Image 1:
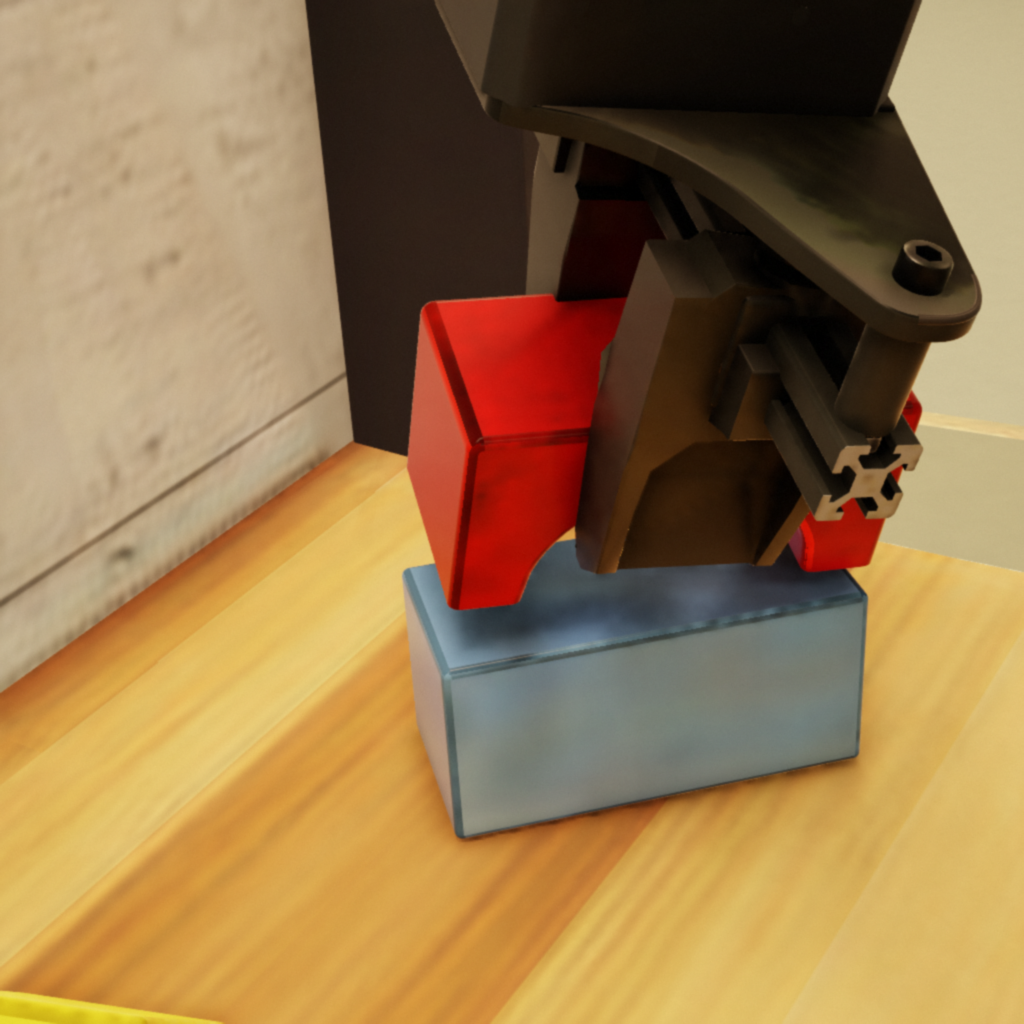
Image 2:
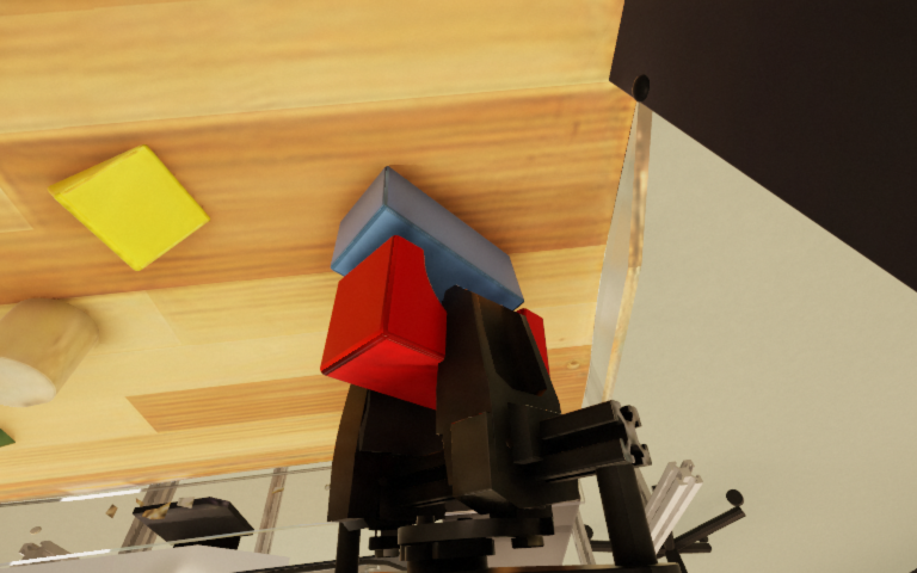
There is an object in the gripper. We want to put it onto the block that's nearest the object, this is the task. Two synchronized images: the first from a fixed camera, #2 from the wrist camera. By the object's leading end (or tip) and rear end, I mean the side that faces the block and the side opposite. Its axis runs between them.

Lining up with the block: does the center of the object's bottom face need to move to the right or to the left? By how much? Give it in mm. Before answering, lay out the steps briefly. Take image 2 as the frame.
Leading end at (446, 301), block at (433, 287)
Gap along the axis ≈ 8.4 mm
Pushed straight on, it lands at (444, 284)
Its miss has a component of 11.4 px to the right
Scale that way ≈ 3.05 px/mm
Offset = 11.4 / 3.05 = 3.7 mm
So: Left, 3.7 mm
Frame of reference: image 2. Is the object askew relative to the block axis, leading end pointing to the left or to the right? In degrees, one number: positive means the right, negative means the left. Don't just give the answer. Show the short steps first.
Leading end at (446, 301)
10 mm back along its center line: (446, 329)
If it were straight, that would be at (449, 323)
The difference has a component of 4.1 px to the left
At about 3.37 px/mm, that's 4.1 / 3.37 = 1.2 mm
Its rear end leans asin(1.2 / 10) = 7° that way, so its leading end points to the right
So: 7
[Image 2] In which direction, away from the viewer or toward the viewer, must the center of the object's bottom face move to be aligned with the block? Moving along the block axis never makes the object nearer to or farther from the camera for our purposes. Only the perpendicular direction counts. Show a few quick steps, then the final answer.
Image 2: leading end at (446, 301), block at (433, 287)
Image 1: leading end at (636, 515), block at (629, 579)
Let g be the gap along the axis, d the offset away from image 2's camera, and s the offset to the right in image 2
s ≈ 3.8 mm
In image 2 it looks 4.8 mm out along the axis: 0.63 g + 0.77 d - 0.02 s = 4.8
In image 1 it looks 9.0 mm out along the axis: 0.85 g - 0.25 d + 0.46 s = 9.0
Solving: g = 8.4 mm, d = -0.5 mm
So: Away
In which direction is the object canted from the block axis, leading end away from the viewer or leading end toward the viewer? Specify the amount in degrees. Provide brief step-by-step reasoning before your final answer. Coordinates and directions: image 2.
If it were straight, the object would be seen about 41° from end-on
It's seen about 56° from end-on
Its rear end leans 56 - 41 = 15° away from the viewer, so its leading end points toward the viewer
So: Toward, 15°
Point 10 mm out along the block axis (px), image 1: (627, 518)
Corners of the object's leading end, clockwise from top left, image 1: (404, 464), (800, 430), (873, 567), (449, 612)
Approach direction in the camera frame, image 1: [0.05, 0.87, 0.49]
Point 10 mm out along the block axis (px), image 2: (435, 307)
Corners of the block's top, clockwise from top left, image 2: (383, 203), (527, 302), (470, 348), (327, 269)
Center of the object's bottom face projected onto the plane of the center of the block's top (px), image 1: (637, 566)
